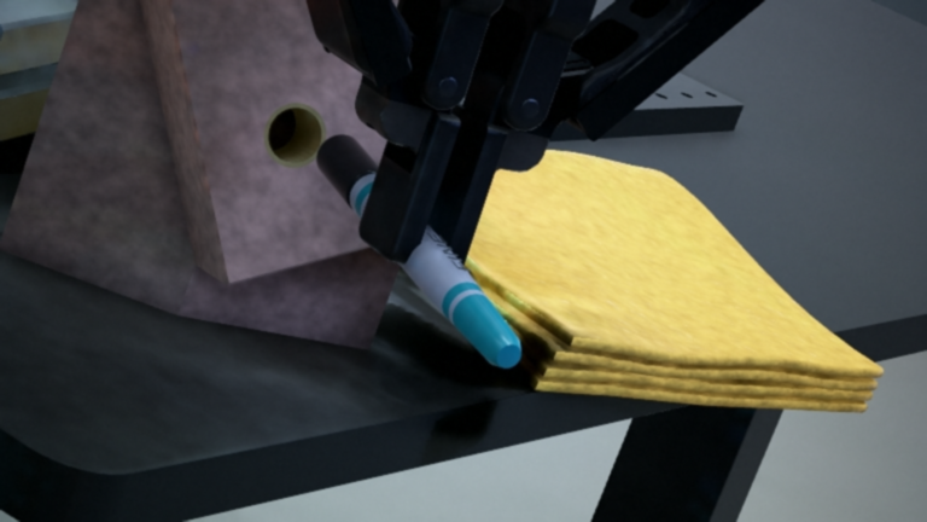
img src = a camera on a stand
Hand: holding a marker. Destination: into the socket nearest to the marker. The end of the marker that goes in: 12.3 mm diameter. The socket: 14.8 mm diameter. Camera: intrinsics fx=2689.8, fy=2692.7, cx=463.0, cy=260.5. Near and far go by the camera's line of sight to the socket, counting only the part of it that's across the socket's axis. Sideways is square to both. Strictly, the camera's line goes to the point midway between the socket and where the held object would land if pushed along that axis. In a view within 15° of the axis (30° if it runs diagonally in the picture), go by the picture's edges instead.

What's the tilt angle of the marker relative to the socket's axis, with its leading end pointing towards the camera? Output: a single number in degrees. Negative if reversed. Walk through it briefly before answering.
Leading end at [336, 153]
50 mm back along its center line: [406, 235]
If it were straight, that would be at [402, 182]
The difference has a component of 28.4 px farther from the camera
At about 3.82 px/mm, that's 28.4 / 3.82 = 7.4 mm
Its tail end leans asin(7.4 / 50) = 9° that way, so its leading end points closer to the camera
=> +9
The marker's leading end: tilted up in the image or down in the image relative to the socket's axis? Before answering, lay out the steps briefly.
Leading end at [336, 153]
50 mm back along its center line: [406, 235]
If it were straight, that would be at [402, 182]
The difference has a component of 47.0 px down in the image
At about 4.12 px/mm, that's 47.0 / 4.12 = 11.4 mm
Its tail end leans asin(11.4 / 50) = 13° that way, so its leading end points up in the image
=> up
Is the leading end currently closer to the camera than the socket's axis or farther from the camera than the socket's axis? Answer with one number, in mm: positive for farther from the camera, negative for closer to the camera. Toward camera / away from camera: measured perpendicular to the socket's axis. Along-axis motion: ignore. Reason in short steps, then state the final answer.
Leading end at [336, 153], socket at [295, 135]
Gap along the axis ≈ 22.0 mm
Pushed straight in, it lands at [310, 142]
Its miss has a component of 17.1 px farther from the camera
Scale that way ≈ 3.55 px/mm
Offset = 17.1 / 3.55 = 4.8 mm
=> +4.8
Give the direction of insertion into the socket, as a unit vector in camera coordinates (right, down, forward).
[-0.36, -0.18, 0.92]
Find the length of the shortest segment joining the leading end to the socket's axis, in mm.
4.8 mm
